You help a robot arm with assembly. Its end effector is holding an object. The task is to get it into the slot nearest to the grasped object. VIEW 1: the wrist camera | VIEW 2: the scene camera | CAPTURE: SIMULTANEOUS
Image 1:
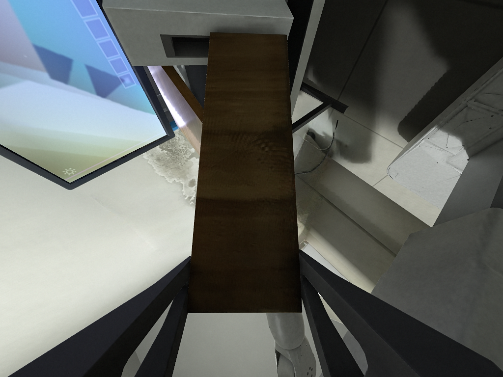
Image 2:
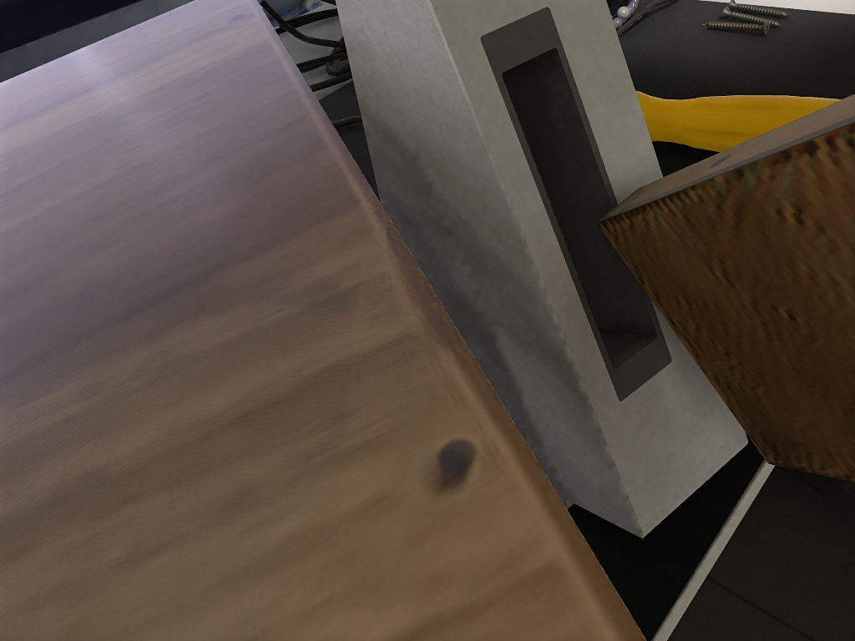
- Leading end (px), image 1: (248, 41)
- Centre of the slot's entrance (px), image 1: (211, 47)
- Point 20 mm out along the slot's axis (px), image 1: (215, 62)
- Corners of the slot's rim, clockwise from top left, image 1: (170, 36), (247, 38), (245, 55), (174, 55)
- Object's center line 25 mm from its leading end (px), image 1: (248, 64)
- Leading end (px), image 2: (704, 328)
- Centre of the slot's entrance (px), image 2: (586, 217)
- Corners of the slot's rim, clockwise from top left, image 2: (500, 73), (556, 46), (658, 337), (613, 370)
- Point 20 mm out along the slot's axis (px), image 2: (660, 212)
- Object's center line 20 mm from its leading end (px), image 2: (774, 323)
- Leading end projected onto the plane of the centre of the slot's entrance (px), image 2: (666, 323)
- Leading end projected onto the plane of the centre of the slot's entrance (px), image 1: (246, 34)
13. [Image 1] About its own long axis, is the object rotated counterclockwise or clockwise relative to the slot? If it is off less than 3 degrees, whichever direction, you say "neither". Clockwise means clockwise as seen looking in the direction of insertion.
Counterclockwise
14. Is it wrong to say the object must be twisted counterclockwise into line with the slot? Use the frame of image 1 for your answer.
Yes
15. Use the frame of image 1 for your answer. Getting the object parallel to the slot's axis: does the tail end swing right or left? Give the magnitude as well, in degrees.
15 degrees right
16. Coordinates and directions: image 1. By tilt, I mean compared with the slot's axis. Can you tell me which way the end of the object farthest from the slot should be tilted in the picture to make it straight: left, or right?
Right
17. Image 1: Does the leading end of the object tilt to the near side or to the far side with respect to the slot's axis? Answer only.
Near side
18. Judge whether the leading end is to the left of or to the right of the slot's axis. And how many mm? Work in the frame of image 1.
34 mm right
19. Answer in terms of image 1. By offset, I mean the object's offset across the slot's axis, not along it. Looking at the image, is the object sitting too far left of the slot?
No
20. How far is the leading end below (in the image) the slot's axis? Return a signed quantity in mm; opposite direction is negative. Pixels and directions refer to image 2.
22
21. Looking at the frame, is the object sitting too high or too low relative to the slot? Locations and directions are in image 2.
Too low
